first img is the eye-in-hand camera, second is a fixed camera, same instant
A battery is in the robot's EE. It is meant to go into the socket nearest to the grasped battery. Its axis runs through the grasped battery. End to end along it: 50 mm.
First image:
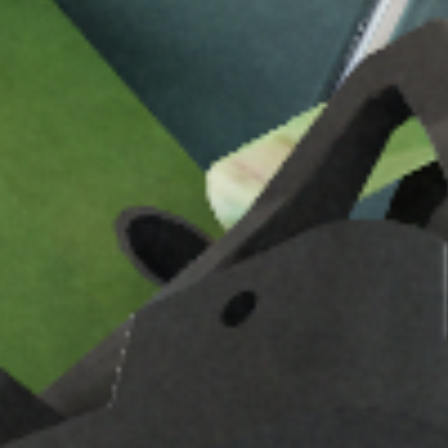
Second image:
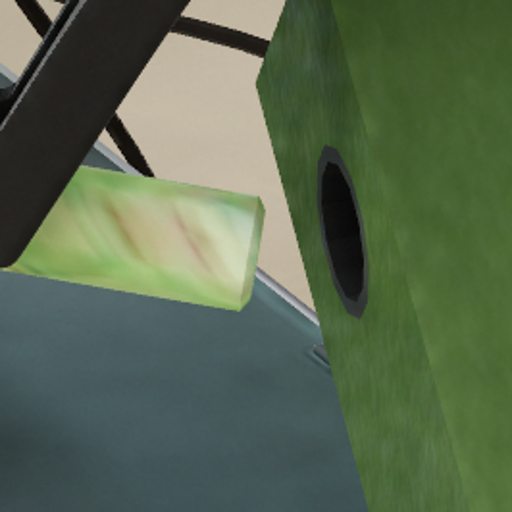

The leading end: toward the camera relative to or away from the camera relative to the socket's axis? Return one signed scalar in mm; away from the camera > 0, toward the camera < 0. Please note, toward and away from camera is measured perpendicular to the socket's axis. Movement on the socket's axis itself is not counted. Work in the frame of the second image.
4.5

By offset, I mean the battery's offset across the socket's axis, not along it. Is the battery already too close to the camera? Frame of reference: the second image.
No

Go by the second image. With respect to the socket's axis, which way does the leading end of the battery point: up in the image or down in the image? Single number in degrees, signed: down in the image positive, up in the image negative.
20

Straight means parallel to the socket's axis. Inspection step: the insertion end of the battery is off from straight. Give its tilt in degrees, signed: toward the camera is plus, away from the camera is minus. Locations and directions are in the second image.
14°

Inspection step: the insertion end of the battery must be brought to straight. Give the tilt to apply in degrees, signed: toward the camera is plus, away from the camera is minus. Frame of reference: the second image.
-14°

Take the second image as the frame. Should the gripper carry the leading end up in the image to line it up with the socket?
yes

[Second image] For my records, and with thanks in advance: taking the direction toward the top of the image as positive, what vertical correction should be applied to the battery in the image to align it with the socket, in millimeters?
+1.0 mm

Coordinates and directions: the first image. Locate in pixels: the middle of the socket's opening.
(178,255)

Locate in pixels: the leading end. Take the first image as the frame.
(233,208)

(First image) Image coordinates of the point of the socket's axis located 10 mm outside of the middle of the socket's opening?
(212,205)

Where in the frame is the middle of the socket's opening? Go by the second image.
(342,231)

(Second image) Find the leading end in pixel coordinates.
(257,255)

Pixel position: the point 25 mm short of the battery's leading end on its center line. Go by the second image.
(50,219)

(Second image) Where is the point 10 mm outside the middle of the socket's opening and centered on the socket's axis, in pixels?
(261,246)

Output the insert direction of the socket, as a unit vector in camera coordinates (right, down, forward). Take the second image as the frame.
[0.96, -0.17, 0.24]

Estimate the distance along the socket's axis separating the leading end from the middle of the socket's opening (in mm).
9.6 mm

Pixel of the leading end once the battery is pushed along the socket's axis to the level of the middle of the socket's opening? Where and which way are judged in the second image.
(334,241)

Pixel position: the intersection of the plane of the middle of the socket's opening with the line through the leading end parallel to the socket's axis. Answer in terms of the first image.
(201,255)
